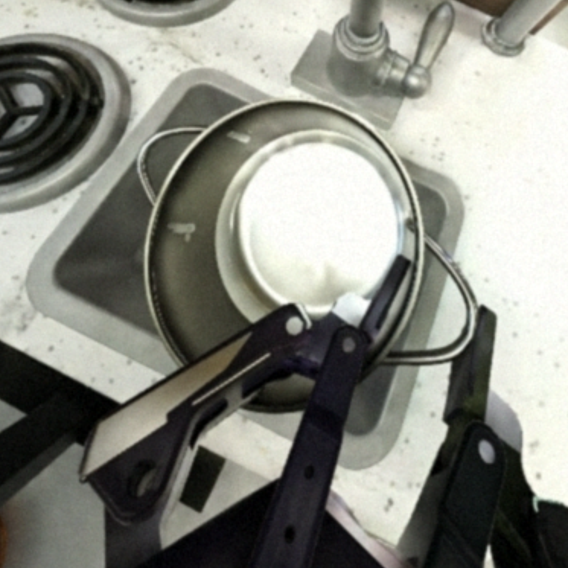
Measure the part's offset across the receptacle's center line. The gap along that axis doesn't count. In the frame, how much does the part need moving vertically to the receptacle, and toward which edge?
6 mm, toward the bottom edge

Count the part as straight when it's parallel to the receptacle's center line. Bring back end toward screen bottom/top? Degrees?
Toward screen top, 3°

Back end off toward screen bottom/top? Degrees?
Toward screen bottom, 3°

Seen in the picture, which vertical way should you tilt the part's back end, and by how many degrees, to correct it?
Up, 3°

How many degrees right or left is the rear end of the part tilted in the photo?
17° left.

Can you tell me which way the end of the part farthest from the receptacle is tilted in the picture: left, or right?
Left

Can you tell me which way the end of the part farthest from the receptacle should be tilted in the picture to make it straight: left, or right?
Right

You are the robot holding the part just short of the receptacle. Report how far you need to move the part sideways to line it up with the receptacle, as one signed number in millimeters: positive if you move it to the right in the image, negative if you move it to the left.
-32 mm
